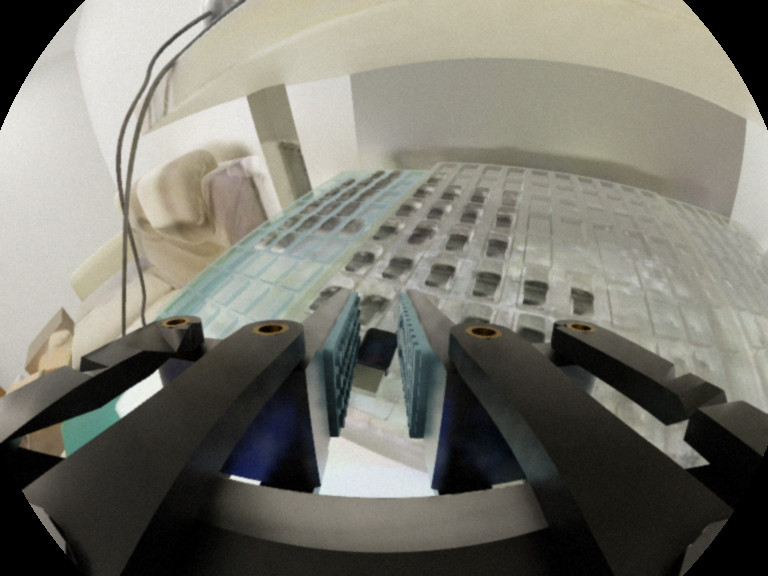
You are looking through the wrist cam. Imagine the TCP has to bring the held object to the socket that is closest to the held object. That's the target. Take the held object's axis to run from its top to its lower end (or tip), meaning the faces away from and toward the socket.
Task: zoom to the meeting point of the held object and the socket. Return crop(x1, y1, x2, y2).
crop(280, 300, 450, 470)
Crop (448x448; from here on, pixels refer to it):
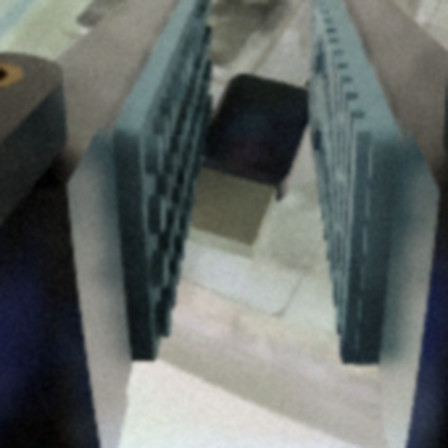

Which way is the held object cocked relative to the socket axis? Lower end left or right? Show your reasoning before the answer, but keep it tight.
Lower end at (247, 174)
10 mm back along its center line: (245, 135)
If it were straight, that would be at (233, 135)
The difference has a component of 11.1 px right
At about 6.98 px/mm, that's 11.1 / 6.98 = 1.6 mm
Its top leans asin(1.6 / 10) = 9° that way, so its lower end points left
So: Left

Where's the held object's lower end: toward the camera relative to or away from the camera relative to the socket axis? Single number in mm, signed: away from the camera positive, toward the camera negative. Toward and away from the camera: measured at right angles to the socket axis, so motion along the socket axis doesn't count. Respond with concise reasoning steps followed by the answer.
Lower end at (247, 174), socket at (272, 205)
Gap along the axis ≈ 7.3 mm
Pushed straight in, it lands at (255, 199)
Its miss has a component of 11.6 px away from the camera
Scale that way ≈ 5.15 px/mm
Offset = 11.6 / 5.15 = 2.3 mm
So: +2.3

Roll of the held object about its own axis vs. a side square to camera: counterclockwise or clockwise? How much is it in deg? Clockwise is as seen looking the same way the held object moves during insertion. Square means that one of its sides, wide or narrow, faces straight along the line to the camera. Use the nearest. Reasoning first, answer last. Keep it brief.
Across its lower end, its midline runs from (203, 161) to (292, 186)
Square to the camera, that would run from (200, 175) to (293, 172)
So it's rolled about 21° clockwise
So: Clockwise, 21°

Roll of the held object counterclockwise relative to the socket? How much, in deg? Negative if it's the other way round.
+9

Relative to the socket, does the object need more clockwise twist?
Yes.

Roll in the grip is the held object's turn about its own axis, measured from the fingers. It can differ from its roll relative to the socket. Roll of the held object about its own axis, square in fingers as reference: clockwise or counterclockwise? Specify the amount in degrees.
Clockwise, 18°

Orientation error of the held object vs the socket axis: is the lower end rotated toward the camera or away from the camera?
Away

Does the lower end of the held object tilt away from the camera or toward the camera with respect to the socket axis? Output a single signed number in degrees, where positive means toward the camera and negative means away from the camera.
-4

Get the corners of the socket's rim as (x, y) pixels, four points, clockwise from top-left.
(268, 110), (371, 140), (278, 318), (166, 271)

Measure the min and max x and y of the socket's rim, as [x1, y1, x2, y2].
[166, 110, 371, 318]

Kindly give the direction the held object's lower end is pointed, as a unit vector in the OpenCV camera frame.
[-0.01, 0.75, 0.66]

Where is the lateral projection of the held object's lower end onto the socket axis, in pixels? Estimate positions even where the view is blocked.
(264, 180)

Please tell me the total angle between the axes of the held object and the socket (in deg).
10°

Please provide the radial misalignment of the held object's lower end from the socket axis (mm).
3.2 mm
